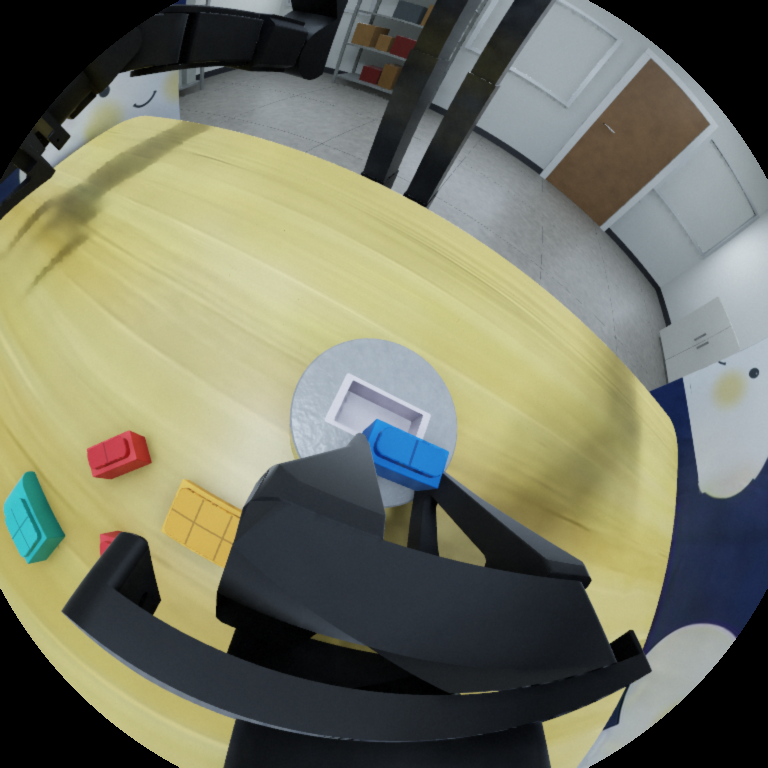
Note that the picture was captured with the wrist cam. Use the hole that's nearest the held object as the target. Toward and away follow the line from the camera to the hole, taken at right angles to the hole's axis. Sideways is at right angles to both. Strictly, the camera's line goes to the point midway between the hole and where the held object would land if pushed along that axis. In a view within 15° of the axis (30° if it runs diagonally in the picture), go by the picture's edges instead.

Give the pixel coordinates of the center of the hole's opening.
[380, 417]

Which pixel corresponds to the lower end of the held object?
[390, 461]

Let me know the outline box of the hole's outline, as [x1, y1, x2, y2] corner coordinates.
[333, 379, 423, 455]

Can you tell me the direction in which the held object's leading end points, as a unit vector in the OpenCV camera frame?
[-0.31, 0.37, 0.88]

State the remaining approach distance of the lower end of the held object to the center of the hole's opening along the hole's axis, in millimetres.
3.9 mm

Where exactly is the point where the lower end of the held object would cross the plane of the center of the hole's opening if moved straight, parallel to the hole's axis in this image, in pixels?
[387, 462]

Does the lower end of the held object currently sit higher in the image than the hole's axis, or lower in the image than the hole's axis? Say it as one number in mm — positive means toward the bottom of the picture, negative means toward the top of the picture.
18.8

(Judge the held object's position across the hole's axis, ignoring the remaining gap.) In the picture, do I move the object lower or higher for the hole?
Move it higher in the picture.

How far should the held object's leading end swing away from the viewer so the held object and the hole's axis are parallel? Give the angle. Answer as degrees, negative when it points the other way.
2

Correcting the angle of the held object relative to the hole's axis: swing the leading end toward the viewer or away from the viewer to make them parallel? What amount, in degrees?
2° away

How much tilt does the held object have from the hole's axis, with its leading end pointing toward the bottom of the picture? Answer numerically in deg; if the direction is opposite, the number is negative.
2
